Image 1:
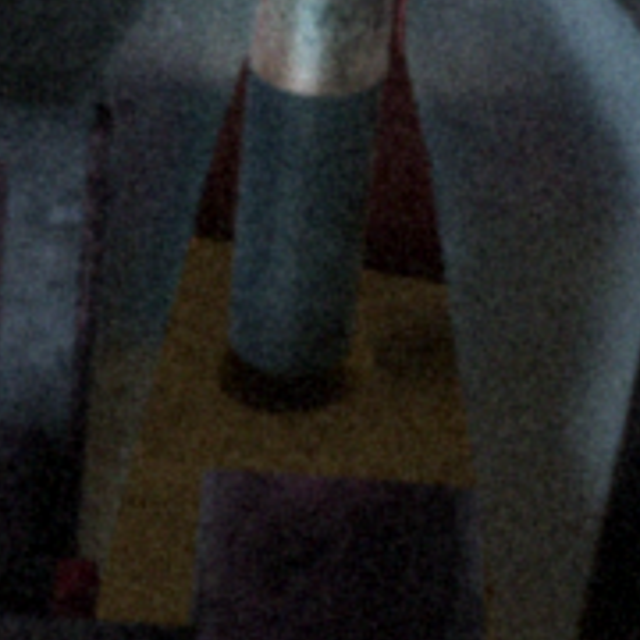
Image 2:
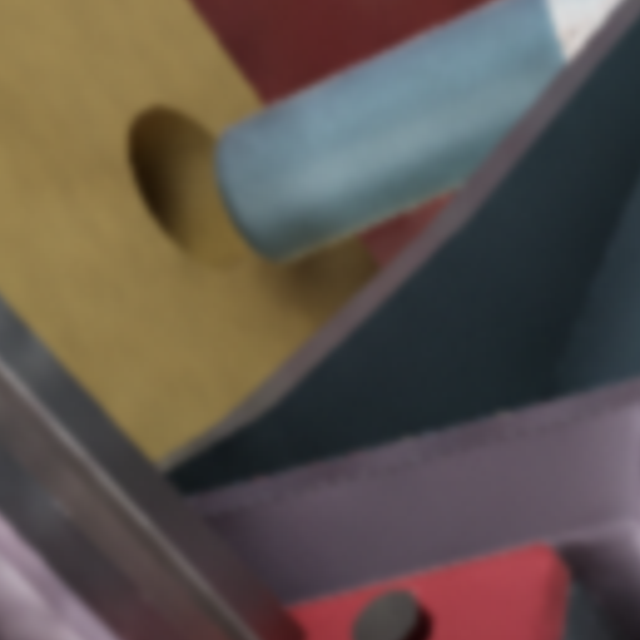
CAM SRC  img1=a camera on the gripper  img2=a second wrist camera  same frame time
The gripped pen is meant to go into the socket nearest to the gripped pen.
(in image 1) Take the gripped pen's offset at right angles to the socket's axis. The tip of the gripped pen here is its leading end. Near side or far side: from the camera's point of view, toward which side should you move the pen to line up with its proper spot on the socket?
Far side
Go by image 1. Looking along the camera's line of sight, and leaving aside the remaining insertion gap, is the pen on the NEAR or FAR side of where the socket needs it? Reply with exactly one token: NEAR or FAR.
NEAR
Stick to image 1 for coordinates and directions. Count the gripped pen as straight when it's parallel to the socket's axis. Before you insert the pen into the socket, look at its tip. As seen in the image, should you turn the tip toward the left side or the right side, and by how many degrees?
The right side, 11 degrees
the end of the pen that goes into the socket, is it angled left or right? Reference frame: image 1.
left
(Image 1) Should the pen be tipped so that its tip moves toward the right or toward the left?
Its tip should move toward the right.
